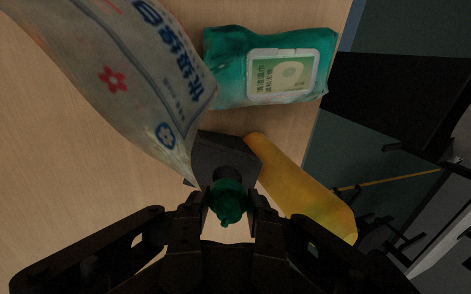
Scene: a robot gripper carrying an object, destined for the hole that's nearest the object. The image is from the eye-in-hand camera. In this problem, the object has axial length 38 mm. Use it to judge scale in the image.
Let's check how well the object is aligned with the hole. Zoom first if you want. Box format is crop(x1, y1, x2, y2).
crop(190, 150, 290, 250)
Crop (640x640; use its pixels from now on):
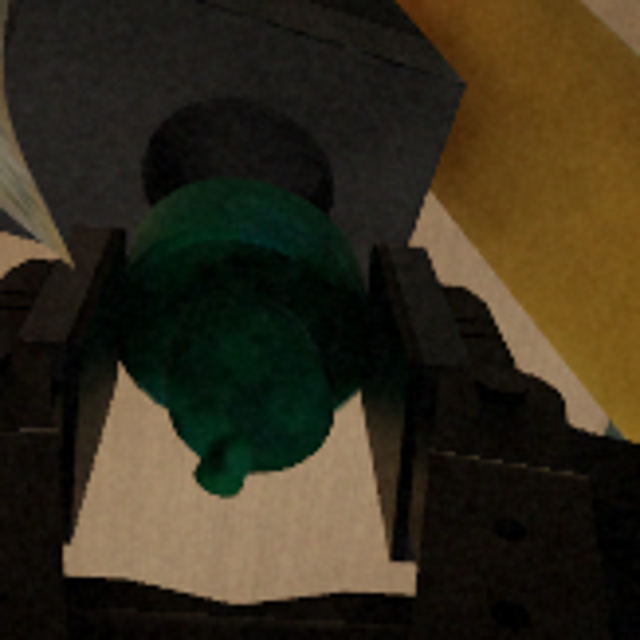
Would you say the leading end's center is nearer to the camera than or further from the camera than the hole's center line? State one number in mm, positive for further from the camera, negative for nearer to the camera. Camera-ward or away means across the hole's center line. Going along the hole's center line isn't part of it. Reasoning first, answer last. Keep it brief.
Leading end at (246, 276), hole at (239, 180)
Gap along the axis ≈ 56.9 mm
Pushed straight in, it lands at (242, 159)
Its miss has a component of 20.2 px nearer to the camera
Scale that way ≈ 4.93 px/mm
Offset = 20.2 / 4.93 = 4.1 mm
Answer: -4.1
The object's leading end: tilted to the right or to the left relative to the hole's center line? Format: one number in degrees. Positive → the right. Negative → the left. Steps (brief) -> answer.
Leading end at (246, 276)
30 mm back along its center line: (248, 377)
If it were straight, that would be at (249, 375)
The difference has a component of 1.2 px to the left
At about 8.25 px/mm, that's 1.2 / 8.25 = 0.1 mm
Its tail end leans asin(0.1 / 30) = 0° that way
Answer: 0
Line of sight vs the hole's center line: 18°
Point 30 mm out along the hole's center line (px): (240, 236)
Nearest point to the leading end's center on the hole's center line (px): (242, 303)
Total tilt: 0°
